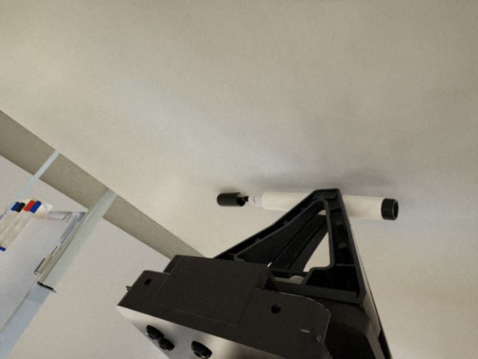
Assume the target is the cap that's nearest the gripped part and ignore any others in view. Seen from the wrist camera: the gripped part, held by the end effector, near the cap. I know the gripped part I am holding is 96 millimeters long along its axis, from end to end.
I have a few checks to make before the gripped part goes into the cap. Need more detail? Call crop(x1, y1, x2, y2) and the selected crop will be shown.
crop(200, 150, 300, 250)
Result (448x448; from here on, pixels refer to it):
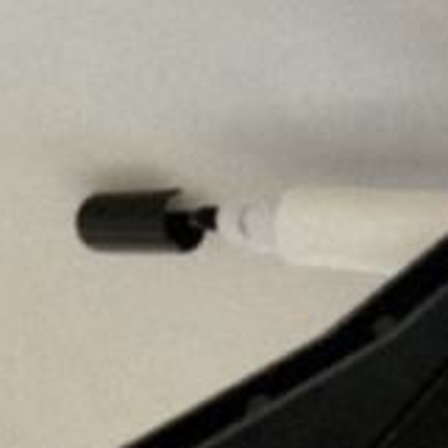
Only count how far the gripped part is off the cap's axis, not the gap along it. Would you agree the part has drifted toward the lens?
Yes
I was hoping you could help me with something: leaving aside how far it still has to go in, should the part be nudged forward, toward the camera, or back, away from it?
back
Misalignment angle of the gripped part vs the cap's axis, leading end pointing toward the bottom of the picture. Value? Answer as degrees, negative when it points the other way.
-4.2
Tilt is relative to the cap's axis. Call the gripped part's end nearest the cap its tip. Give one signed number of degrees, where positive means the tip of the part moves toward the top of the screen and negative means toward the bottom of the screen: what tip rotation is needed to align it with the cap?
-4.2
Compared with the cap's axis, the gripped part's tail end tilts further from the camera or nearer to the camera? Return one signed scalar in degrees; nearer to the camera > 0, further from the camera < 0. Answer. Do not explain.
-2.8
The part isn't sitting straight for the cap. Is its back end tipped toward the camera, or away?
Away
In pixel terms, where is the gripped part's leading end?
[191, 217]
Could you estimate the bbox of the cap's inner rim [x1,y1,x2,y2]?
[165, 192, 205, 248]
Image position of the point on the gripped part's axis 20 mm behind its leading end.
[295, 224]
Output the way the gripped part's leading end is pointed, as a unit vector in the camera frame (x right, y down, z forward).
[-0.73, -0.01, 0.68]
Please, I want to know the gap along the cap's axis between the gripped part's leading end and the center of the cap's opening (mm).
10
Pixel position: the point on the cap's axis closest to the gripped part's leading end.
[228, 219]
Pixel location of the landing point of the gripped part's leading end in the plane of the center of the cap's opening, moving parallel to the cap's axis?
[148, 218]
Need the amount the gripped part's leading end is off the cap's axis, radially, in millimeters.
8
